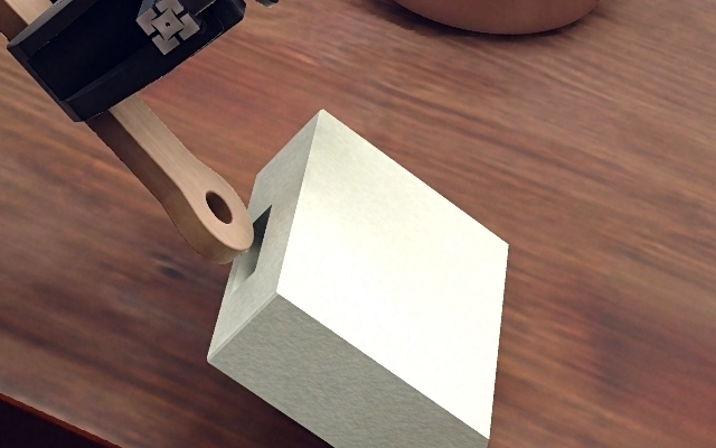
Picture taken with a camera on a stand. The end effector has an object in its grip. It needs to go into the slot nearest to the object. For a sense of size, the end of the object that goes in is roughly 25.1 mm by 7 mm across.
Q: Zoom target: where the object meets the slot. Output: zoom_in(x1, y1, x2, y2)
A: zoom_in(70, 0, 410, 340)
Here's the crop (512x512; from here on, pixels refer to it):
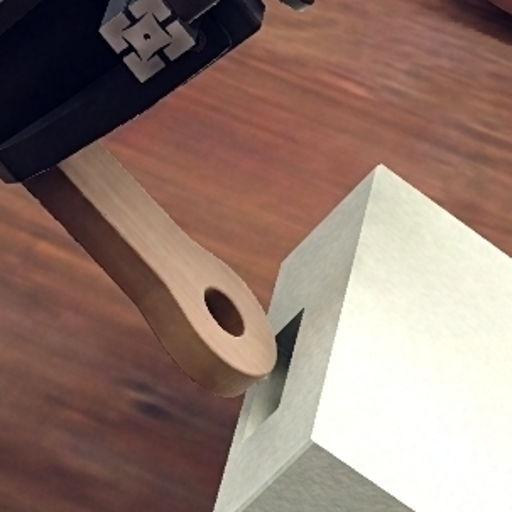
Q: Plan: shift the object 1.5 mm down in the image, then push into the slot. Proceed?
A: No. That move goes the wrong way. Tilt the object's tail end 12° down in the image, pivoting on its leading end. Roll it 5° clockwise, as seen from its tail end. Shift the object 1.5 mm up in the image. Then guide it straight in.
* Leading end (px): (260, 376)
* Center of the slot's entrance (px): (273, 374)
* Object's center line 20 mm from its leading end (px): (179, 289)
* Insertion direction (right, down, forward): [0.78, 0.56, 0.29]
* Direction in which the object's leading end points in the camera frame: [0.65, 0.71, 0.27]
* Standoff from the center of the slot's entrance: 1.4 mm
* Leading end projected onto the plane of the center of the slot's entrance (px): (267, 380)
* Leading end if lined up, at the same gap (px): (267, 369)
